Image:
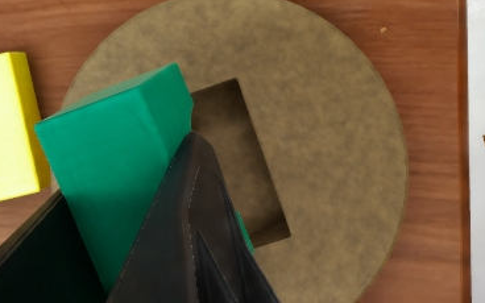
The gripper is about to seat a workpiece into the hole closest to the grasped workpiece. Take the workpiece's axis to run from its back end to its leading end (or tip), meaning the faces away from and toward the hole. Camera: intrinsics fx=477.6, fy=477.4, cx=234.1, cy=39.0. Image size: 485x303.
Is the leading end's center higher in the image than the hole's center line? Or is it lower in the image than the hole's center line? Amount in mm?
higher, 8.4 mm
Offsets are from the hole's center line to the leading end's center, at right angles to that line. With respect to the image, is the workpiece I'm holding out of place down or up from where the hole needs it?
up
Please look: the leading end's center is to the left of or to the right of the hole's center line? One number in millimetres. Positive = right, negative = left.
-11.5
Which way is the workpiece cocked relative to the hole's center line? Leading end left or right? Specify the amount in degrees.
right, 6°
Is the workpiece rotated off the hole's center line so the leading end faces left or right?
right
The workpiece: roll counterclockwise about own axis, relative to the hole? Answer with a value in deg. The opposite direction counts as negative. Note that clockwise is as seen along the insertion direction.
1
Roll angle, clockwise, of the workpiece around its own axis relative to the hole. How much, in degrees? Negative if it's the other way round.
-1
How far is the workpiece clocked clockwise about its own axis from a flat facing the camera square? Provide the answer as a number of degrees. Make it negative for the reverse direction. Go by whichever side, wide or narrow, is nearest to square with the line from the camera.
33
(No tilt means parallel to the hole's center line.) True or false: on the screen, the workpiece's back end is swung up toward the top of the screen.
False
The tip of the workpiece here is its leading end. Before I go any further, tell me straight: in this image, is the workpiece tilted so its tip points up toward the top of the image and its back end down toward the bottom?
Yes
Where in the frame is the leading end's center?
[172, 171]
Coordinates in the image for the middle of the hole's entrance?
[224, 169]
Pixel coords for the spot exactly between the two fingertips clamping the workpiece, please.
[142, 156]
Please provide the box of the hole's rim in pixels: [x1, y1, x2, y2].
[159, 77, 291, 262]
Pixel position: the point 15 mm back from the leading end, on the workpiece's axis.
[155, 195]
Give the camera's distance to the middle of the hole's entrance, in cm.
18.6 cm
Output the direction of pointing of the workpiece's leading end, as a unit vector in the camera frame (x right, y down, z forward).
[0.18, -0.15, 0.97]
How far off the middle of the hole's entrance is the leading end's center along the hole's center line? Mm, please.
Hard to tell when looking along the axis: roughly 26 to 46 mm. A look from the side would settle it.
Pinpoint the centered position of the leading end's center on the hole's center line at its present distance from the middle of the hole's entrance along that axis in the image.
[211, 201]
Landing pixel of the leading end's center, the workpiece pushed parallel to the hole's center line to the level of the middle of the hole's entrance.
[194, 146]
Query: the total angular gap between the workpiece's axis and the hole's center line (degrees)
13°
